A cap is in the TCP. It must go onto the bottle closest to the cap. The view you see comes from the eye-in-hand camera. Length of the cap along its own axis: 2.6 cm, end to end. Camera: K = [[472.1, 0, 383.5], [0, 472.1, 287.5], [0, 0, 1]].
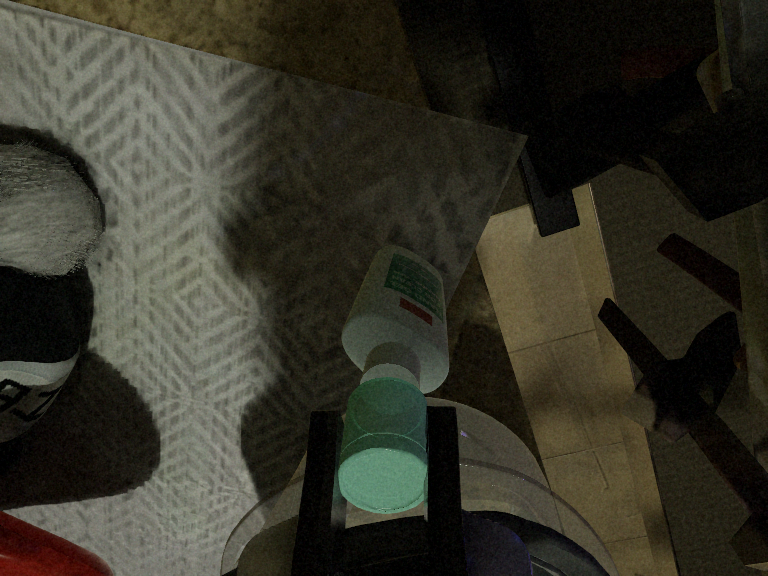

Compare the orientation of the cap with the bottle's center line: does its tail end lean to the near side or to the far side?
Far side
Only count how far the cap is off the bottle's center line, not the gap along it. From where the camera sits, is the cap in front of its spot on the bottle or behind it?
behind
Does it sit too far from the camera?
Yes.
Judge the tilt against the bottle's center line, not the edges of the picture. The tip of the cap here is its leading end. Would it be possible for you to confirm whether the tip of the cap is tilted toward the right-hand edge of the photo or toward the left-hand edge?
It is tilted toward the left-hand edge.
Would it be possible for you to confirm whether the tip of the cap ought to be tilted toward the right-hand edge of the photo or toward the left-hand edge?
It ought to be tilted toward the right-hand edge.
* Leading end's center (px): [387, 407]
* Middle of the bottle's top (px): [389, 389]
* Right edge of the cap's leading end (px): [427, 412]
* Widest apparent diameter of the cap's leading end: 80 px
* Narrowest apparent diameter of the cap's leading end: 61 px
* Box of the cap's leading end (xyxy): [347, 376, 427, 437]
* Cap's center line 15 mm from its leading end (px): [385, 448]
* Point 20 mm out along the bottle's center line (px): [382, 434]
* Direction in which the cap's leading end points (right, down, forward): [0.03, -0.46, 0.89]
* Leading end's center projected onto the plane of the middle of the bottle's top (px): [389, 394]
